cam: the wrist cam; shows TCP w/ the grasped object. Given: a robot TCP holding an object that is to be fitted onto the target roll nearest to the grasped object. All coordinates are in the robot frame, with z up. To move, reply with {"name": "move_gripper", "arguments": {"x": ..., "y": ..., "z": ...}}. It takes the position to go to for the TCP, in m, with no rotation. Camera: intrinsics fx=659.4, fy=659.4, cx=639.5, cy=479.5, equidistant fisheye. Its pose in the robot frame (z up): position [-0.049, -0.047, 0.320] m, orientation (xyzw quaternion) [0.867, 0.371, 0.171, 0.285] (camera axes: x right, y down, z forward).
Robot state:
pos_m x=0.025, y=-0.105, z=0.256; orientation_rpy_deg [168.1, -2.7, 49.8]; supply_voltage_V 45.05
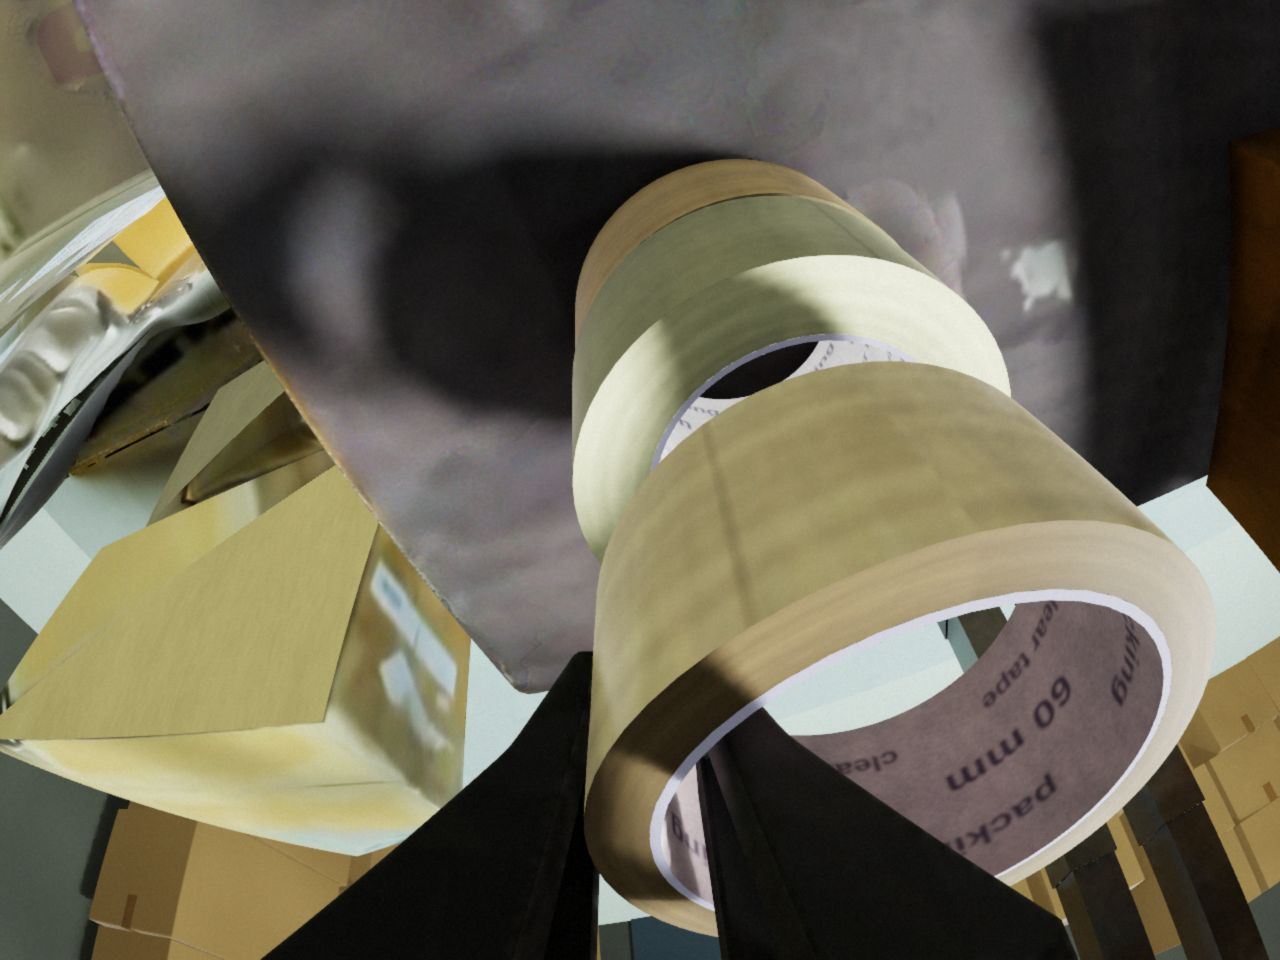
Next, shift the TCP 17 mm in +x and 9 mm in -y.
{"name": "move_gripper", "arguments": {"x": 0.042, "y": -0.114, "z": 0.256}}
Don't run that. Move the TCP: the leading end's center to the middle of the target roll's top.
{"name": "move_gripper", "arguments": {"x": 0.031, "y": -0.105, "z": 0.213}}
